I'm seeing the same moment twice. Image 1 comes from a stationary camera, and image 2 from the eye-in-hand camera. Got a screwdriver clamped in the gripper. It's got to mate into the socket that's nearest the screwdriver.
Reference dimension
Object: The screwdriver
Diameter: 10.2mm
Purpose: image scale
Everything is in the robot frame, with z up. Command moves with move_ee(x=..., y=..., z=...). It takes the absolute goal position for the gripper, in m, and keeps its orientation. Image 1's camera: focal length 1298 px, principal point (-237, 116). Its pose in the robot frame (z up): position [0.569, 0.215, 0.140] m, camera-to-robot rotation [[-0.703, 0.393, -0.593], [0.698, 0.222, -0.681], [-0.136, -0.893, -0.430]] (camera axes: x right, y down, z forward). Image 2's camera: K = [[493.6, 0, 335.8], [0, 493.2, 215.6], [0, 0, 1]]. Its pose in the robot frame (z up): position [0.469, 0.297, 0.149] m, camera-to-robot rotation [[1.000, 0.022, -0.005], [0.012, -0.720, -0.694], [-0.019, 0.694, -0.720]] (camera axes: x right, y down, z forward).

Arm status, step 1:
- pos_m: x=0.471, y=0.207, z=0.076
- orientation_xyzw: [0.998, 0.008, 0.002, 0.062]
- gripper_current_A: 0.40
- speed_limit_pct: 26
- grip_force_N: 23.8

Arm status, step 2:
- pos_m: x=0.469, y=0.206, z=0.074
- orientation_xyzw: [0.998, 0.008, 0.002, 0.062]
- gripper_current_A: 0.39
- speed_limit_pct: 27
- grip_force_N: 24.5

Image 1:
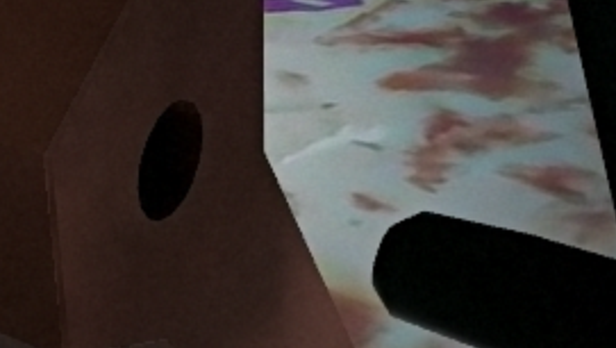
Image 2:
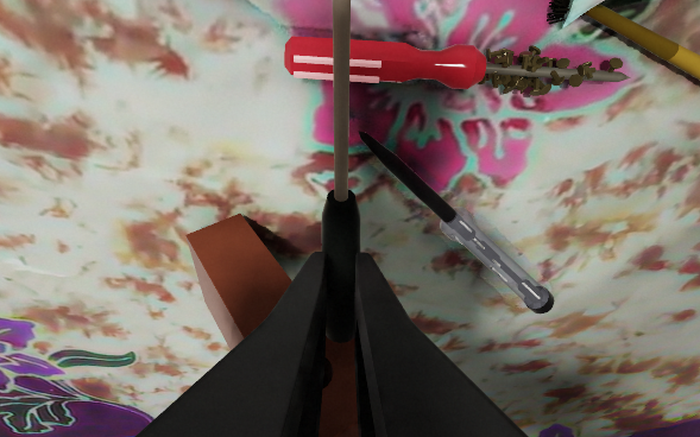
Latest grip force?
24.5 N

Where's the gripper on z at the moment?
0.074

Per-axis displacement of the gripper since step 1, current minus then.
x=-0.002, y=-0.001, z=-0.002

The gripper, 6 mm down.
move_ee(x=0.469, y=0.206, z=0.068)

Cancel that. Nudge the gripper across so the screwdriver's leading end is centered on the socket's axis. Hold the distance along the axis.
move_ee(x=0.460, y=0.206, z=0.072)
